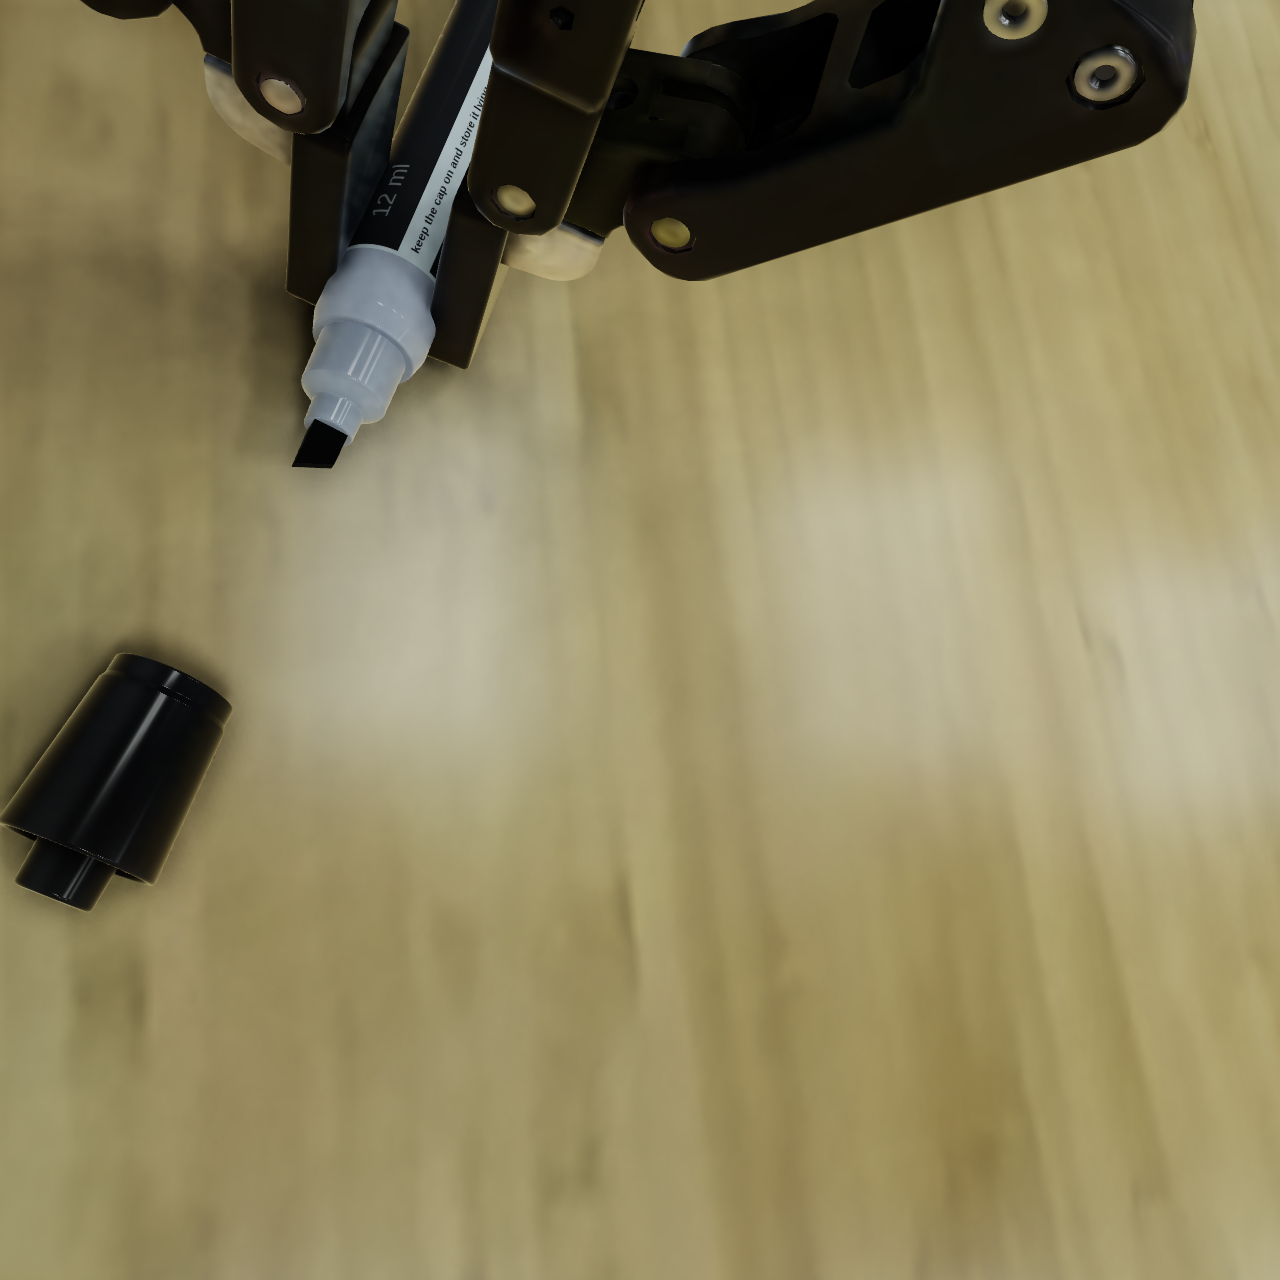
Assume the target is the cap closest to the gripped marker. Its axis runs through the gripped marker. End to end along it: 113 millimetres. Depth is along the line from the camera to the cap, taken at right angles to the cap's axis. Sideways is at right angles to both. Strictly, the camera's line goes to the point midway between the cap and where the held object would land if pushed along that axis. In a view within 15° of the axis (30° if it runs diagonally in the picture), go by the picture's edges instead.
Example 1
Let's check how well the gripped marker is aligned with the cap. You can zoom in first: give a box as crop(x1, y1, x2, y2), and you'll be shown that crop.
crop(20, 200, 640, 820)
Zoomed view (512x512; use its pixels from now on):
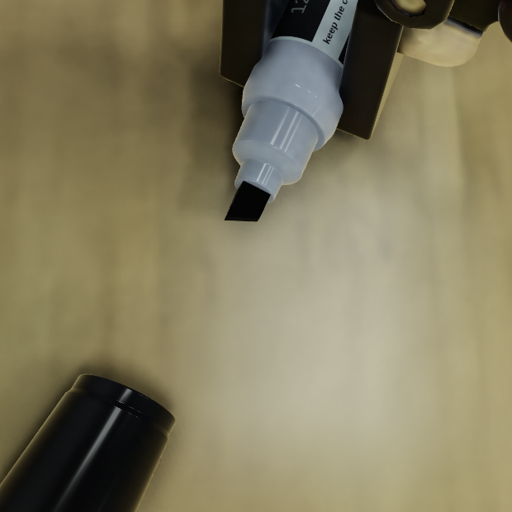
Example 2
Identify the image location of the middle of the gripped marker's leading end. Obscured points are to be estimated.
[234, 222]
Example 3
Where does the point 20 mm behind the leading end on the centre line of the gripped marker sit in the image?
[277, 126]
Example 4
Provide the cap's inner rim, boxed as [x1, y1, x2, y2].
[86, 376, 169, 419]
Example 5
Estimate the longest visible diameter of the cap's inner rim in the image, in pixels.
92
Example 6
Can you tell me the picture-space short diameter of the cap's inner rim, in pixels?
18
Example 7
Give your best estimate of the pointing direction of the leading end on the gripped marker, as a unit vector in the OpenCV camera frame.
[-0.25, 0.89, -0.38]
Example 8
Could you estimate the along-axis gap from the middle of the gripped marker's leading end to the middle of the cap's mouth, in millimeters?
32.6
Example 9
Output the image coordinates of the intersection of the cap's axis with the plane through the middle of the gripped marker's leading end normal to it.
[227, 226]
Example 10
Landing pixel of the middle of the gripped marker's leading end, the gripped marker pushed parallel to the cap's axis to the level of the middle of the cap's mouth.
[134, 397]
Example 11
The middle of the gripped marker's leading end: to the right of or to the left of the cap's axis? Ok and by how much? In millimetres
0.6 mm right
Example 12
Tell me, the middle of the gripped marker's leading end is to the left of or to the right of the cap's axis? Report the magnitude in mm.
0.6 mm right
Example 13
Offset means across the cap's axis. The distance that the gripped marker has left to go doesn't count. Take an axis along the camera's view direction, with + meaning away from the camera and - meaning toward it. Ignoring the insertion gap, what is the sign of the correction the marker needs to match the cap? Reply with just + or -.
+
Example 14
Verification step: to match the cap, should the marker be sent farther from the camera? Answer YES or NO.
YES
